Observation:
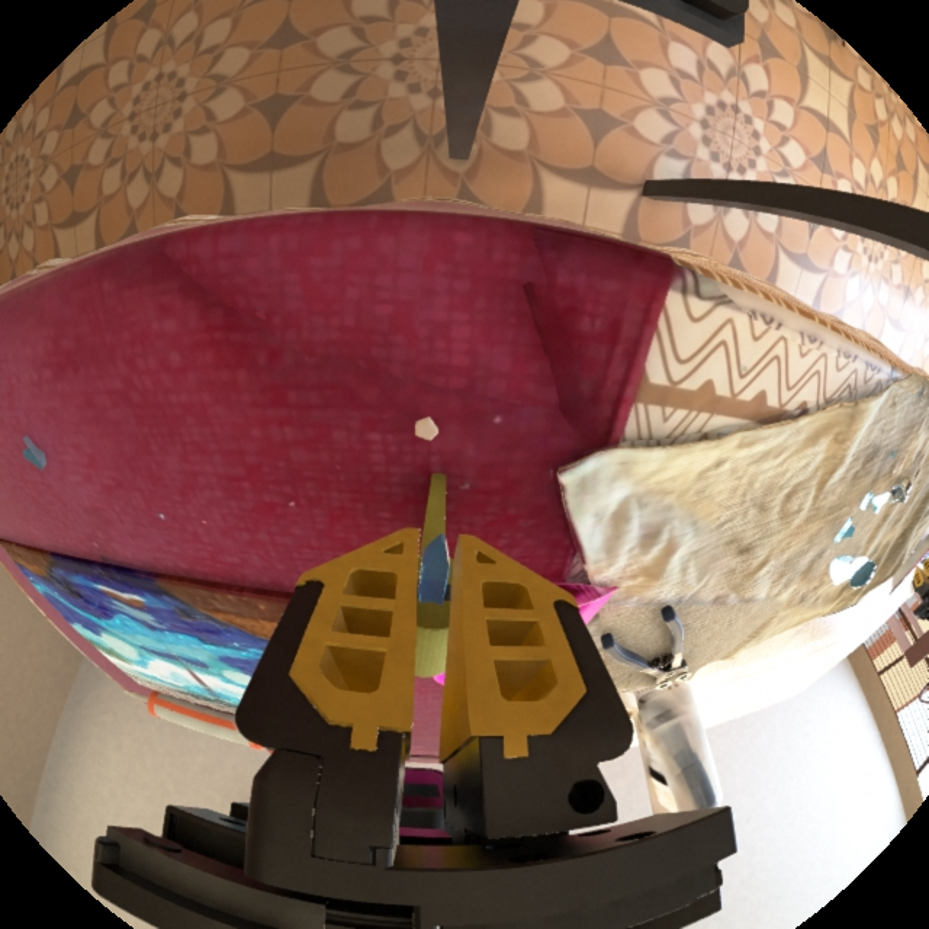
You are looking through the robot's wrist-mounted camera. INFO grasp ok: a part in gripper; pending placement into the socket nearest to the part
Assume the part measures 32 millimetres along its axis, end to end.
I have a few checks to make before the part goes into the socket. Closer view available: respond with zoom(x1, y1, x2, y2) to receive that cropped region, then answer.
zoom(350, 510, 510, 670)
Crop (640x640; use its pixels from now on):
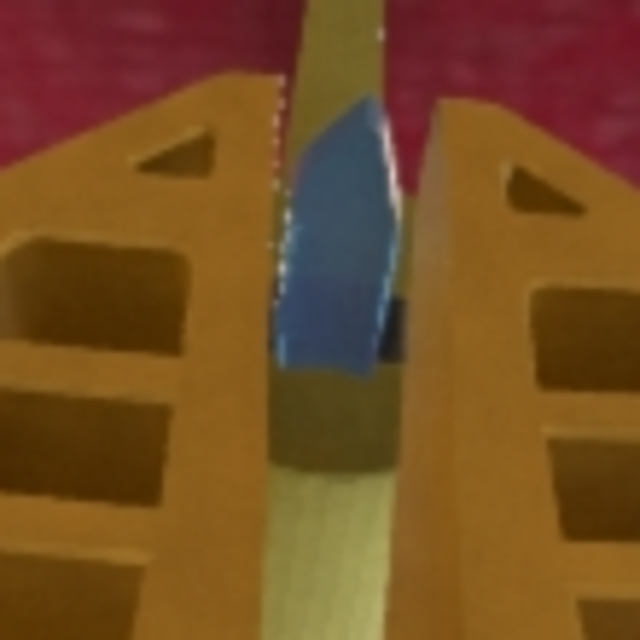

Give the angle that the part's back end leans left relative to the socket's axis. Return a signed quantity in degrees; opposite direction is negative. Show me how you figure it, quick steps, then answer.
Leading end at (325, 359)
30 mm back along its center line: (356, 129)
If it were straight, that would be at (363, 121)
The difference has a component of 5.4 px left
At about 14.65 px/mm, that's 5.4 / 14.65 = 0.4 mm
Its back end leans asin(0.4 / 30) = 1° that way, so its leading end points right
So: +1

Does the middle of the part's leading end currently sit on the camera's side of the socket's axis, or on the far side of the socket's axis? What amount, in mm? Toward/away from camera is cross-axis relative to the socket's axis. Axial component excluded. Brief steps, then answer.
Leading end at (325, 359), socket at (329, 315)
Gap along the axis ≈ 6.7 mm
Pushed straight in, it lands at (318, 400)
Its miss has a component of 86.0 px towards the camera
Scale that way ≈ 9.25 px/mm
Offset = 86.0 / 9.25 = 9.3 mm
So: Camera's side, 9.3 mm

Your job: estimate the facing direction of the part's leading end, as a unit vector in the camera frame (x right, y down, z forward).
[-0.13, 0.78, 0.61]

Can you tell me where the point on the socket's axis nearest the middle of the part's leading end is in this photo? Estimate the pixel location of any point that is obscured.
(335, 272)
